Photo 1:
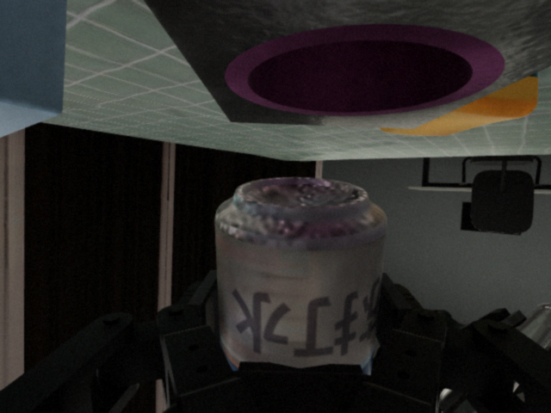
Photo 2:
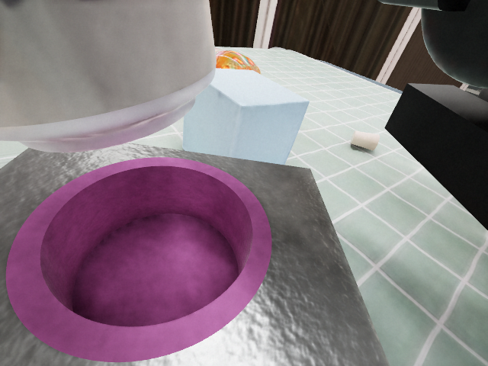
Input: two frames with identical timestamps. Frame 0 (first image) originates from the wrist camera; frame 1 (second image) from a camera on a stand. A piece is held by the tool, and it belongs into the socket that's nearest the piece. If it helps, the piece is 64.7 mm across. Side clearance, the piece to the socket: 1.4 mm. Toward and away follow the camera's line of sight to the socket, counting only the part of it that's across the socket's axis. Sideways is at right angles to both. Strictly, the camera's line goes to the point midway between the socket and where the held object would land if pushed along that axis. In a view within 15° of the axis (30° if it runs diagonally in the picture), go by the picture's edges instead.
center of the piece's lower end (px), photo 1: (300, 189)
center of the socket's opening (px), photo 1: (351, 87)
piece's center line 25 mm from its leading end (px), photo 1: (298, 250)
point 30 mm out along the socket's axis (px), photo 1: (347, 180)
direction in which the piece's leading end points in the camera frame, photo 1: [0.01, -0.96, -0.28]
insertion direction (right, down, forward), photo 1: [0.04, -1.00, -0.05]
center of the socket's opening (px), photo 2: (160, 221)
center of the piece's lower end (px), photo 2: (115, 109)
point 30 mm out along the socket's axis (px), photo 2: (155, 150)
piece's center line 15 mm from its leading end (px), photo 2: (92, 54)
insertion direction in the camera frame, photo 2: [-0.18, 0.76, 0.62]
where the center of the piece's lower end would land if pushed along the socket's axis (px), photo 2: (129, 190)
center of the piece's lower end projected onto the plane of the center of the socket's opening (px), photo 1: (304, 99)
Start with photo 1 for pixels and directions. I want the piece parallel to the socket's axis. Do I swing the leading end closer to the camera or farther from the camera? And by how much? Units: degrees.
14° farther
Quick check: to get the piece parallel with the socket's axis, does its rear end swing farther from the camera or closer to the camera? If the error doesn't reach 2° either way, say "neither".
closer
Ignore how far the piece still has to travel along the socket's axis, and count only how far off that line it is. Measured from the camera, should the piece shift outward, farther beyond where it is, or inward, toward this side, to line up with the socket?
Inward
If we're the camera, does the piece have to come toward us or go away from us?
toward us
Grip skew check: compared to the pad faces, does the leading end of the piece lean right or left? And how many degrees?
1° right
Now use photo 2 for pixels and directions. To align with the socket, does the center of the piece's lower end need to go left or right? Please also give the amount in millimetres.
9.1 mm right
